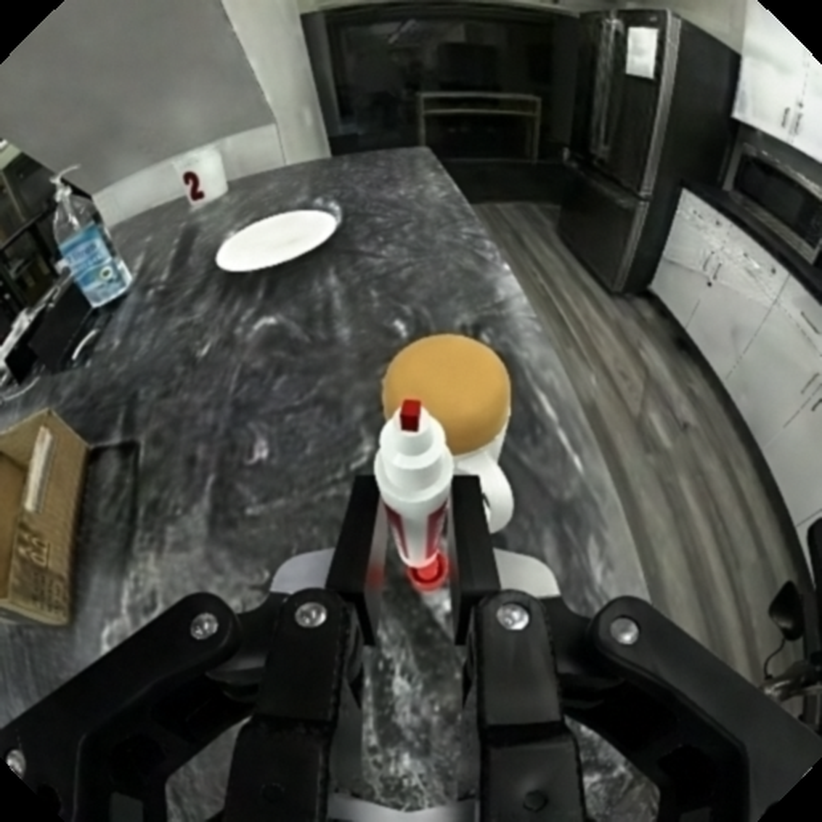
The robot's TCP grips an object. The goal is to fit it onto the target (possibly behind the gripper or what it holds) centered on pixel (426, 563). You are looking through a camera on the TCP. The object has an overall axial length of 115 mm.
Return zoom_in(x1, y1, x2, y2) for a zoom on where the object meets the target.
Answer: zoom_in(320, 450, 490, 620)
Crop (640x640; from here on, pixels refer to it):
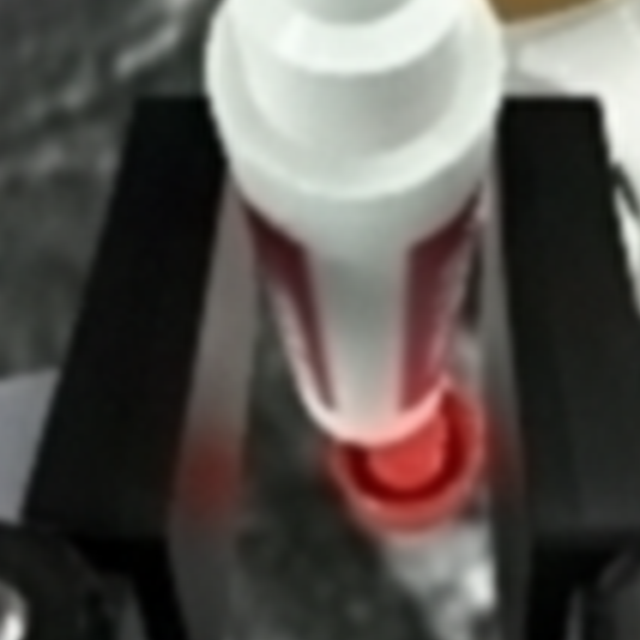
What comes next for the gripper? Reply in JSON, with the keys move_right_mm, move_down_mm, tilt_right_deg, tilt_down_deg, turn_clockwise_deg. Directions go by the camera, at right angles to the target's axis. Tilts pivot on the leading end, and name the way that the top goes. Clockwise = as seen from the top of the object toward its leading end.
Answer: {"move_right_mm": 3.5, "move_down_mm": 6.3, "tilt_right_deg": -2, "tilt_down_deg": -4, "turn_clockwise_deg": 0}
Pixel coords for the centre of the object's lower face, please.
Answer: [371, 375]
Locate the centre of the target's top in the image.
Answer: [403, 430]
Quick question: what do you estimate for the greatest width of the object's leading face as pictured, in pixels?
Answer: 144 px
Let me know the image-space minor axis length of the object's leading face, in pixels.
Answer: 137 px
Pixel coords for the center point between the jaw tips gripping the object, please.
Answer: [362, 205]
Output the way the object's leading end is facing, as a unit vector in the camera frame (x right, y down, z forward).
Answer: [0.03, 0.54, 0.84]
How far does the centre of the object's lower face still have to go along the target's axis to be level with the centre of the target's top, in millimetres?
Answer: Hard to tell from nearly end-on: roughly 0 to 7 mm. A look from the side would settle it.
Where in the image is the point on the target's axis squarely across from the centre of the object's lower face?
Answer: [402, 425]
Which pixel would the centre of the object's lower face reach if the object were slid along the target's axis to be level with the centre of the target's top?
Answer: [372, 380]
